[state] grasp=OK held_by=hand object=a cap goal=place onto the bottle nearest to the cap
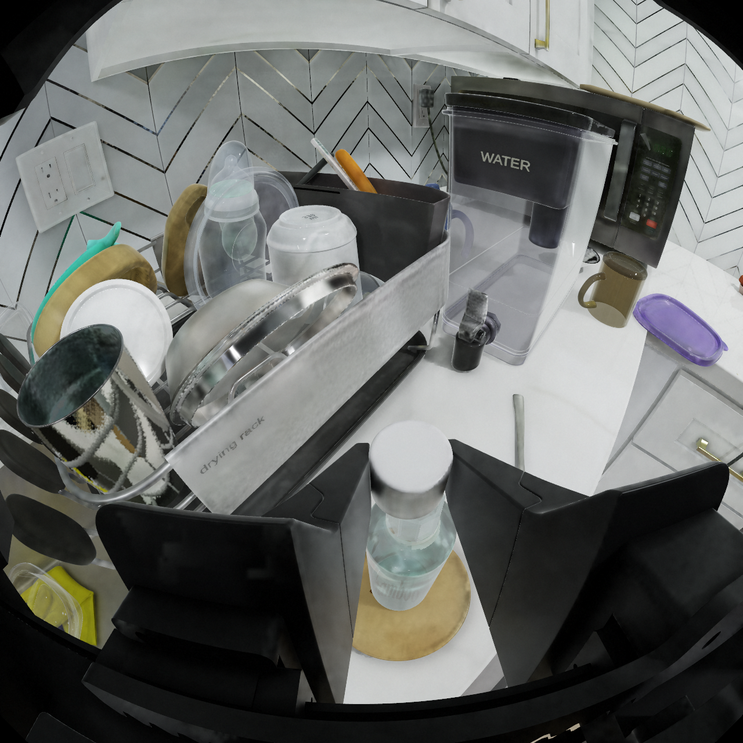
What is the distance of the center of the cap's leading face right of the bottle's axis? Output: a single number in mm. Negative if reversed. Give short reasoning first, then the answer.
Leading end at [407, 485], bottle at [417, 499]
Gap along the axis ≈ 3.5 mm
Pushed straight on, it lands at [406, 490]
Its miss has a component of 12.0 px left
Scale that way ≈ 3.13 px/mm
Offset = 12.0 / 3.13 = 3.8 mm
Answer: -3.8
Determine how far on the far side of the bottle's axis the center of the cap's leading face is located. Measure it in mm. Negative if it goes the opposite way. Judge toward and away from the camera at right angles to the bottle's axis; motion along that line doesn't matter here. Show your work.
Leading end at [407, 485], bottle at [417, 499]
Gap along the axis ≈ 3.5 mm
Pushed straight on, it lands at [406, 490]
Its miss has a component of 6.6 px away from the camera
Scale that way ≈ 2.76 px/mm
Offset = 6.6 / 2.76 = 2.4 mm
Answer: 2.4
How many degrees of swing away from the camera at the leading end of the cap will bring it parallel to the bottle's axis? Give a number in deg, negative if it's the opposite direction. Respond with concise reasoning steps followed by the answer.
If it were straight, the cap would be seen about 28° from end-on
It's seen about 25° from end-on
Its back end leans 28 - 25 = 3° towards the camera, so its leading end points away from the camera
Answer: -3
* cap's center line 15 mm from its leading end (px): [410, 463]
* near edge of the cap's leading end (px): [401, 519]
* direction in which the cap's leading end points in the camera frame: [0.04, 0.69, 0.73]
